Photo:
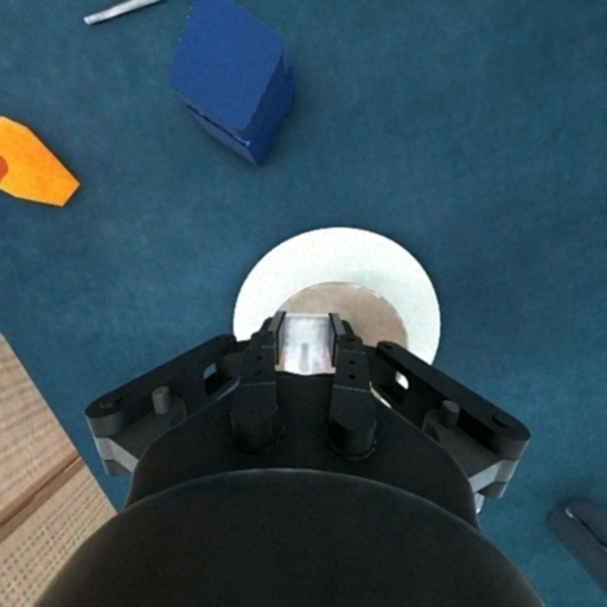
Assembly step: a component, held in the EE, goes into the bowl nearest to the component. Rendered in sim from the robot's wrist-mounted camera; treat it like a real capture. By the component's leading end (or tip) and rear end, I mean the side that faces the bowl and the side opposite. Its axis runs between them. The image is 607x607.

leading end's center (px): (305, 349)
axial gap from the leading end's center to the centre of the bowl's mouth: 11.6 mm

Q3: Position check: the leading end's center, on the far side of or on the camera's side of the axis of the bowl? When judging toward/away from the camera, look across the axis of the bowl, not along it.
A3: camera's side

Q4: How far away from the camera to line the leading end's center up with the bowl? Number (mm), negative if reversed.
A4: +11.4

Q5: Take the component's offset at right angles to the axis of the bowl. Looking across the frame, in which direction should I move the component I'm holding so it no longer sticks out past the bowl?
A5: To the right.
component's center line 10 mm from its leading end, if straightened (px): (305, 355)

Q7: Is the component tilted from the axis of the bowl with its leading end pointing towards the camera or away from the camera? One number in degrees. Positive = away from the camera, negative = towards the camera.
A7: +5

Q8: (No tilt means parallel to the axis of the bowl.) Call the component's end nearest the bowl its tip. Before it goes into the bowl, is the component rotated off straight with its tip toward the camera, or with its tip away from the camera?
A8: It's rotated with its tip away from the camera.
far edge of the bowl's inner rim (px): (338, 413)
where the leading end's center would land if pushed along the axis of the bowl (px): (306, 343)
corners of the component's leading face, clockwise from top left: (286, 312), (327, 313), (324, 385), (284, 383)
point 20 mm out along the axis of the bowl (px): (337, 366)

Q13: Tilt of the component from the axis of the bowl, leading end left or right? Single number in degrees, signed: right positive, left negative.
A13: -1
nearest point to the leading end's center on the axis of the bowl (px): (336, 361)
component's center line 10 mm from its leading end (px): (305, 354)
